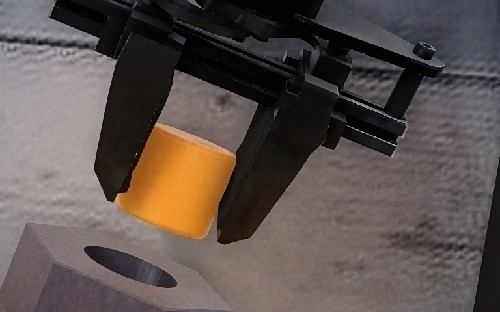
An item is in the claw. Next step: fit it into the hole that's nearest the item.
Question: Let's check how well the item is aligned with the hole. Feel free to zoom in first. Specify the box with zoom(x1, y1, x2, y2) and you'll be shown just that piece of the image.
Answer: zoom(30, 72, 270, 312)
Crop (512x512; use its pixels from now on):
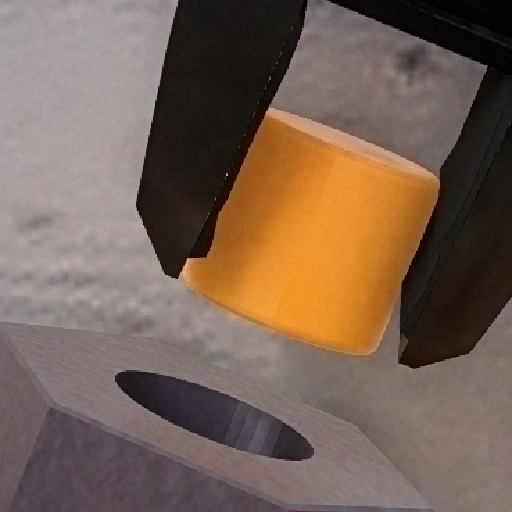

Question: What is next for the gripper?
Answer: Swing the item's back end 3° to the near side, pivoting on its leading end. Shift the item 2.8 mm left. Then slide it straight in.
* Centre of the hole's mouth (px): (214, 414)
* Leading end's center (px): (277, 317)
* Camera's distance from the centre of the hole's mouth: 40.5 cm
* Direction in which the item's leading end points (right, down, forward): [-0.37, 0.92, 0.08]
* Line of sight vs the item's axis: 81°
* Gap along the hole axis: 15.2 mm
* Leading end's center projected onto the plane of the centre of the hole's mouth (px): (235, 421)
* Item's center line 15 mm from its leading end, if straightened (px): (319, 213)
